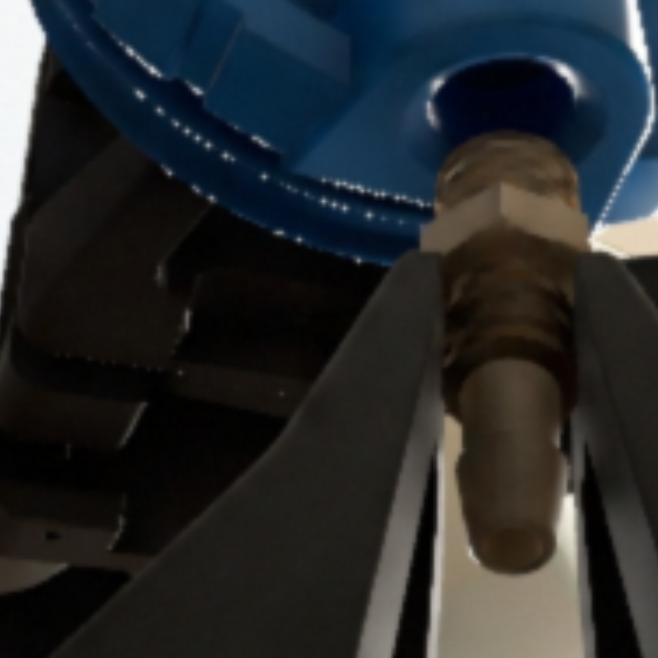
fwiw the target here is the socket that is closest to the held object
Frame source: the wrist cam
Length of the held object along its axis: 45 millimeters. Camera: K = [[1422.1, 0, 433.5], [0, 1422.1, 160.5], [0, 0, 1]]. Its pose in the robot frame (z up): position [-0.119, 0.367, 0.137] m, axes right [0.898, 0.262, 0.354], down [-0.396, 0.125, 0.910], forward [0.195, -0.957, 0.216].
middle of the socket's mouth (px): (504, 124)
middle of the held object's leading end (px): (507, 187)
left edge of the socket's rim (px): (411, 133)
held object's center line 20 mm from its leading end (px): (509, 321)
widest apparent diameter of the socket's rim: 185 px
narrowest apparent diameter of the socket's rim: 121 px
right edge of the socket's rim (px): (597, 115)
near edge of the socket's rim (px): (498, 60)
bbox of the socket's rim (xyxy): [411, 60, 596, 182]
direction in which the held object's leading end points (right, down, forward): [0.03, -0.54, 0.84]
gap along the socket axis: 3 mm
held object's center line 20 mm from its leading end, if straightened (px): (525, 369)
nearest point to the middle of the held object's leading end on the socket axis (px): (506, 151)
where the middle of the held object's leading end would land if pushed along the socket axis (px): (504, 160)
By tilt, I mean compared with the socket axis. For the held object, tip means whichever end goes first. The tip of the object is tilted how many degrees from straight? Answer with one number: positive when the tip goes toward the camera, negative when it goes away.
-18°
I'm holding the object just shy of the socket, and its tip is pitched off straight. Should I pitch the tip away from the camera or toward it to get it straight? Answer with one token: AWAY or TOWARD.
TOWARD
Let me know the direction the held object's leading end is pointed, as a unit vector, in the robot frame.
[0.41, -0.86, -0.30]
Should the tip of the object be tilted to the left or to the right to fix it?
The tip should be tilted to the left.
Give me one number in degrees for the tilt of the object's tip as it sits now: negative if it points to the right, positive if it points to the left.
-3°
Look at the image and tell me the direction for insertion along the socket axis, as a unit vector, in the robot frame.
[0.39, -0.72, -0.58]
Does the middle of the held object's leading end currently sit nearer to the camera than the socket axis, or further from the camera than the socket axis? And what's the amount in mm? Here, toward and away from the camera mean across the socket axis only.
further, 5 mm
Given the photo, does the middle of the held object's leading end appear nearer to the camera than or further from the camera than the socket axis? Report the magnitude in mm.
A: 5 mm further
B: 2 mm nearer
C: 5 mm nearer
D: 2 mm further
A
